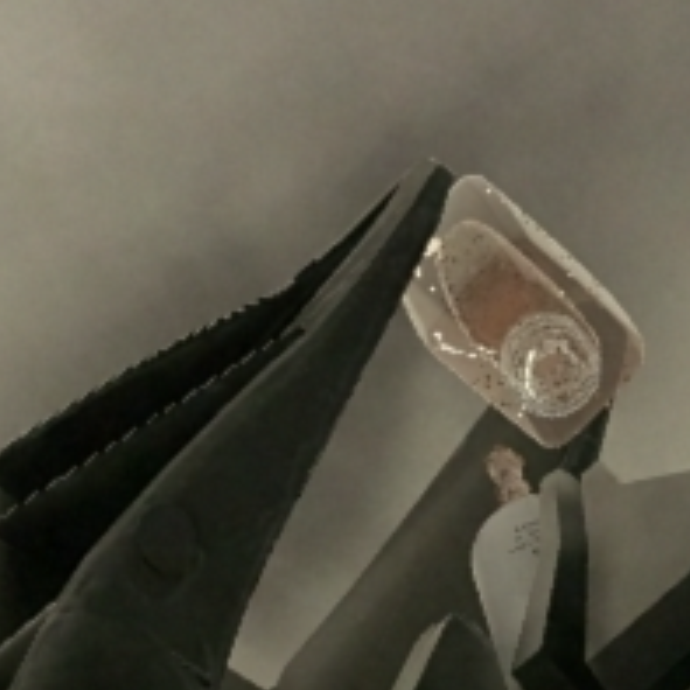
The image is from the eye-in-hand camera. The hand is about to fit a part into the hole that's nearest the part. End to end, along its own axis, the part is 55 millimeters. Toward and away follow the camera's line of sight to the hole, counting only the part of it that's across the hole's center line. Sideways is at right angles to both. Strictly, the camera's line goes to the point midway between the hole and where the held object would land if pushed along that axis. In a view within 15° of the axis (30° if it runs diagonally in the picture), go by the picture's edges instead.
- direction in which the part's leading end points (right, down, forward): [-0.17, -0.43, 0.89]
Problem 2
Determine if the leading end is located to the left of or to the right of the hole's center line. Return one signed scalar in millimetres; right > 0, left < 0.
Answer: -11
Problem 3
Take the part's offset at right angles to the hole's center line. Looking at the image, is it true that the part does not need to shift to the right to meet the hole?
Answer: No
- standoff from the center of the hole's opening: 1 mm
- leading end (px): [500, 454]
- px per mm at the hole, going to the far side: 7.5
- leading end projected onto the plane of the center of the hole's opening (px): [498, 451]
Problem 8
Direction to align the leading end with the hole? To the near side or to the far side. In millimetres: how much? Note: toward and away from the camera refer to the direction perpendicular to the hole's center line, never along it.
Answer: near side, 5 mm
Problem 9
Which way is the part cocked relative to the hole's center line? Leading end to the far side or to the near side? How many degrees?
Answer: near side, 1°
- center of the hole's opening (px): [557, 376]
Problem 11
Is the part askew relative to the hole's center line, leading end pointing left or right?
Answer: right
